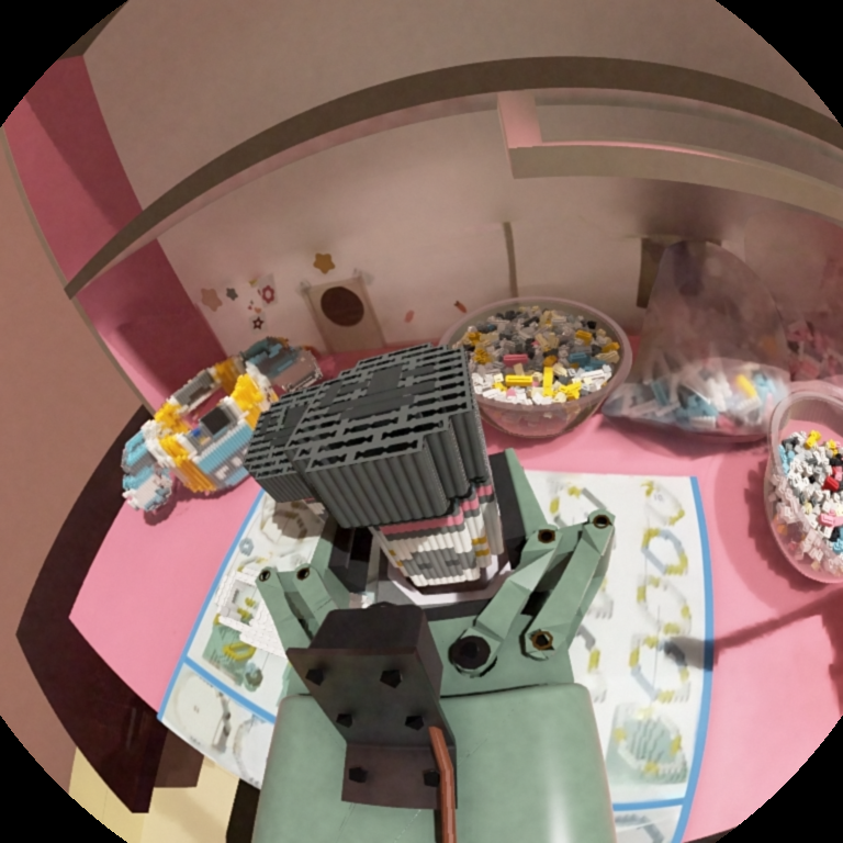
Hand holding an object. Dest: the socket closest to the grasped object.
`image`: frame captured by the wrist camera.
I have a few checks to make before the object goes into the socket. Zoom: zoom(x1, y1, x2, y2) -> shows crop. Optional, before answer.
zoom(290, 270, 690, 670)
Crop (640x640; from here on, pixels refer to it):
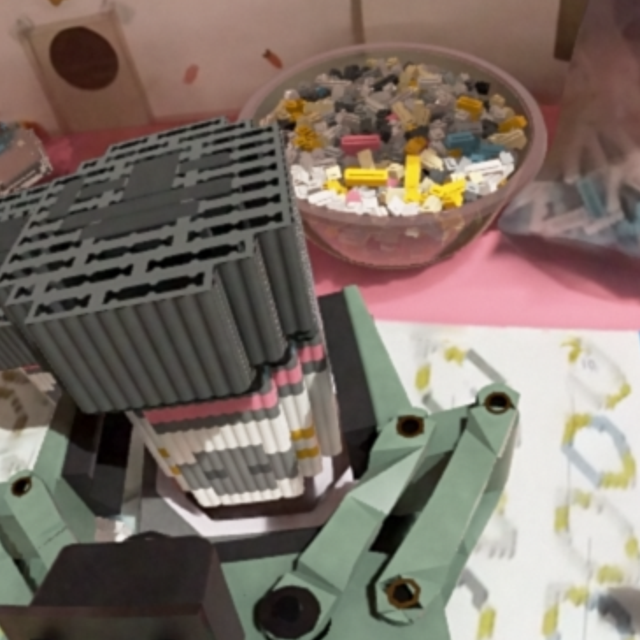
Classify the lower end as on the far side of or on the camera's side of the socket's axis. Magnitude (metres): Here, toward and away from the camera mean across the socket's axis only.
camera's side, 0.004 m
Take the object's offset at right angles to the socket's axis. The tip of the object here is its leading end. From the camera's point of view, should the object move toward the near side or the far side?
Toward the far side.
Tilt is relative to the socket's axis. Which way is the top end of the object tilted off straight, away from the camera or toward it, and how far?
Away from the camera, 12 degrees
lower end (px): (253, 438)
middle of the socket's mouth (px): (258, 442)
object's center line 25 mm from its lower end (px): (235, 393)
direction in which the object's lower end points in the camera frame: [0.28, 0.81, 0.52]
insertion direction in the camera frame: [0.23, 0.69, 0.69]
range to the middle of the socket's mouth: 21.2 cm
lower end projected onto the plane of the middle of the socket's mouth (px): (258, 452)
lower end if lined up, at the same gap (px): (252, 428)
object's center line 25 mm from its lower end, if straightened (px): (239, 406)
